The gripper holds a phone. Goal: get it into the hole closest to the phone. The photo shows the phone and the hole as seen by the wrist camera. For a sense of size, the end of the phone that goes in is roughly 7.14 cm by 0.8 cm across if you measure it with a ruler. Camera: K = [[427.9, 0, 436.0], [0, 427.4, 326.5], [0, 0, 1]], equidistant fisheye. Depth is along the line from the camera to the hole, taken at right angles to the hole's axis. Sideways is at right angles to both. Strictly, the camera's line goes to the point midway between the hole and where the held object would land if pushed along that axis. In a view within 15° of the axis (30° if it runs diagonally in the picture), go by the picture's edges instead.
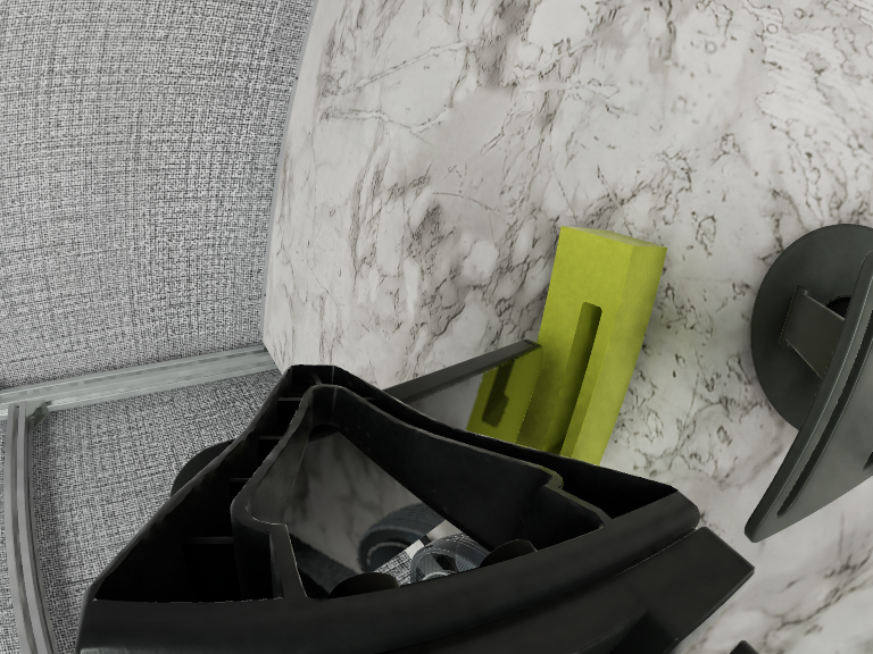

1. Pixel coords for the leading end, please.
x=519, y=409

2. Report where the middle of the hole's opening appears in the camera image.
x=570, y=387

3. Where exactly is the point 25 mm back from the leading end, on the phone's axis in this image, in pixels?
x=490, y=428

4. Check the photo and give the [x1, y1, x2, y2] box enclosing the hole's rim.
[540, 300, 603, 462]

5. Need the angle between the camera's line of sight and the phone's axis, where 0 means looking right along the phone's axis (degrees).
33

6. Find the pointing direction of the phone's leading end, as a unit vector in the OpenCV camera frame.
[0.61, -0.14, 0.78]

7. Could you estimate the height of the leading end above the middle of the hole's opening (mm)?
4.5

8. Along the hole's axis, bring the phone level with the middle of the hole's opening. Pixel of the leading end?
x=525, y=407

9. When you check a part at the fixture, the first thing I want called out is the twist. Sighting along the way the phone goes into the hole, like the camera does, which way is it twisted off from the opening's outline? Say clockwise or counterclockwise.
clockwise

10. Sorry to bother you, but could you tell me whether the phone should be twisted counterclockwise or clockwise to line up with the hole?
Counterclockwise

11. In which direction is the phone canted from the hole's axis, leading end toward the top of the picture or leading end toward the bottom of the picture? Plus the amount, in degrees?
5 deg up

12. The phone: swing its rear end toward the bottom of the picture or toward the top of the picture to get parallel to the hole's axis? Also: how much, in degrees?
5 deg up

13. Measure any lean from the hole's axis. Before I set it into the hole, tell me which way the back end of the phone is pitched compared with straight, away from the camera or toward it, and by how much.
Toward the camera by 10°

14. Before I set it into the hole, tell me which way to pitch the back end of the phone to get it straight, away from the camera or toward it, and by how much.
Away from the camera by 10°

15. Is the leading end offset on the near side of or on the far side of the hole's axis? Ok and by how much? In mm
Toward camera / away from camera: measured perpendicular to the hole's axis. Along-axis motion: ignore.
27.0 mm to the far side

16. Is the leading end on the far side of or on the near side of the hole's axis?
Far side

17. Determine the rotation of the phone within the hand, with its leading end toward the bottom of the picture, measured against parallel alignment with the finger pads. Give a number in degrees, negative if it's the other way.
0
